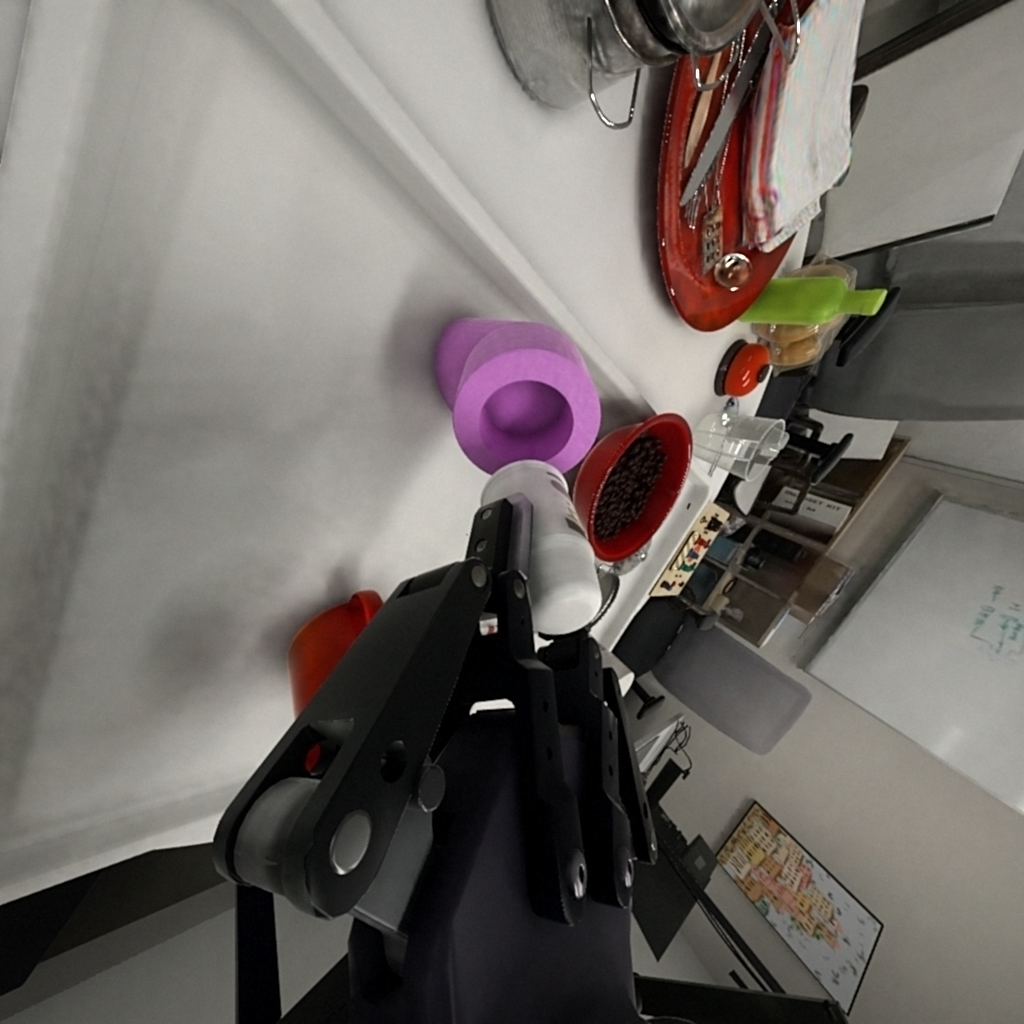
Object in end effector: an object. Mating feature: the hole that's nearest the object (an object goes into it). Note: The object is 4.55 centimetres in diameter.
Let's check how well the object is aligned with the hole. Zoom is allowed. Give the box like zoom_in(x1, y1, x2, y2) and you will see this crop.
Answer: zoom_in(300, 290, 770, 760)
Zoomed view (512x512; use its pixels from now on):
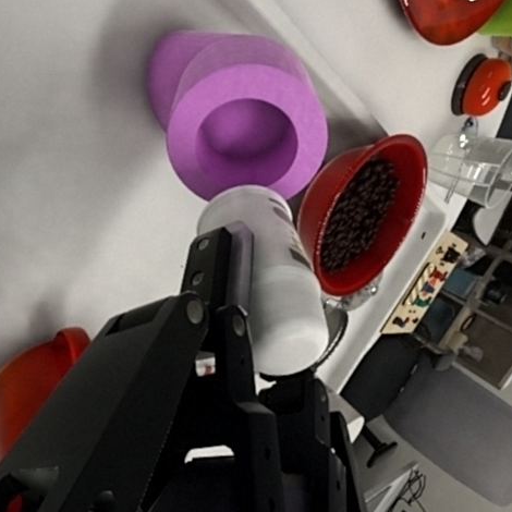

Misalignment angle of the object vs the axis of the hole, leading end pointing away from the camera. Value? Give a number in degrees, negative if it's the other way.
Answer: 6

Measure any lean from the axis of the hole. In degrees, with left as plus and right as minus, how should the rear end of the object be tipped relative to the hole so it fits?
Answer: +11°

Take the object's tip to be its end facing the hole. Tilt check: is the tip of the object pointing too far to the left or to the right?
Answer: left

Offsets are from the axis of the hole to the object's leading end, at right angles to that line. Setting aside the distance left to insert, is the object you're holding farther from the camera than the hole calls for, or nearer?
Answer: Farther

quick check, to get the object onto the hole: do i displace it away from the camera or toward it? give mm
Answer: toward the camera, 30.1 mm
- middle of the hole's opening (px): (246, 149)
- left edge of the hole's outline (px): (195, 151)
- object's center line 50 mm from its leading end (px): (272, 305)
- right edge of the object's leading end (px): (290, 220)
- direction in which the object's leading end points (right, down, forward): [-0.18, -0.60, 0.78]
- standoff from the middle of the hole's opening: 19.4 mm
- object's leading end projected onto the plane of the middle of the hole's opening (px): (243, 201)
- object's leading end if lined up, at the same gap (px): (247, 173)
